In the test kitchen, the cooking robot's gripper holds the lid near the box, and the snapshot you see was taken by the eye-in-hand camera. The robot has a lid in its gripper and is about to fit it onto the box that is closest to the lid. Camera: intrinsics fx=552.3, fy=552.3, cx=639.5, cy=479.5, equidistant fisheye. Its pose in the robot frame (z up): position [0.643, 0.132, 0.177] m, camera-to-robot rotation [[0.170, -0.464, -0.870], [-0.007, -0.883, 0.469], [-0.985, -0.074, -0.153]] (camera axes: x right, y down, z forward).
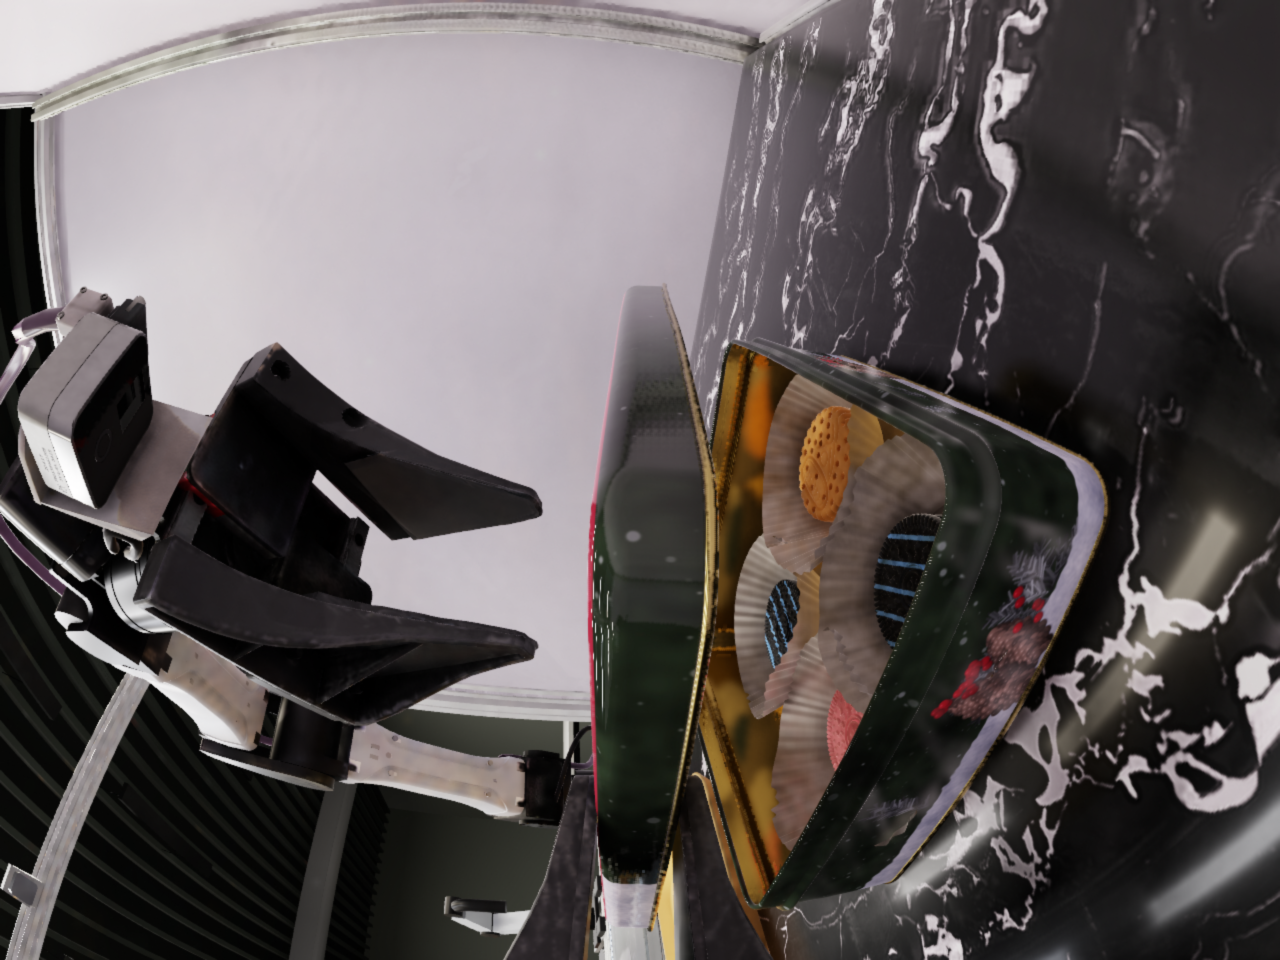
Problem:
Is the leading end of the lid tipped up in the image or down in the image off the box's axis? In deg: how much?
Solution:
1 deg up

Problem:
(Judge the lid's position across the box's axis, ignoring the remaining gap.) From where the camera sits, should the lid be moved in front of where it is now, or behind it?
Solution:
behind

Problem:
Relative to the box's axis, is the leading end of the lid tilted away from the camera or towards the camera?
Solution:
Towards

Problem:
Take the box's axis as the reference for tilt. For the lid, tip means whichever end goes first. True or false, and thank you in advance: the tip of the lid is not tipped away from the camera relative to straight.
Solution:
True

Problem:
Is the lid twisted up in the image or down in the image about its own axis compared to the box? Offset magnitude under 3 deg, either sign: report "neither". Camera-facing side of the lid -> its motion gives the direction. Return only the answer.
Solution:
Down

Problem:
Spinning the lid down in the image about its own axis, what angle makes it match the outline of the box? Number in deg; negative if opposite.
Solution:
-9

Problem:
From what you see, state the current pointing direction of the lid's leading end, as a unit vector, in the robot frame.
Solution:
[0.15, -0.03, -0.99]

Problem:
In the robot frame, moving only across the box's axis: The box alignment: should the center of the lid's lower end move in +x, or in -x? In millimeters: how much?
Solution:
14.1 mm -x

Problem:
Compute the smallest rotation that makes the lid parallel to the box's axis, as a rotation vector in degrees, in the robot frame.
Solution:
[2, 9, 0]
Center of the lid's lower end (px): (665, 599)
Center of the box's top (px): (746, 599)
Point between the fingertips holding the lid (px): (634, 800)
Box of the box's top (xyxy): [671, 333, 971, 922]
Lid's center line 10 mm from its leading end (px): (634, 598)
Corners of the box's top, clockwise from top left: (726, 333), (971, 453), (748, 922), (671, 642)
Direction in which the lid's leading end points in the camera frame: [1.00, 0.03, 0.01]
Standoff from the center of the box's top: 33.4 mm
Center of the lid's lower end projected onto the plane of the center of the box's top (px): (761, 601)
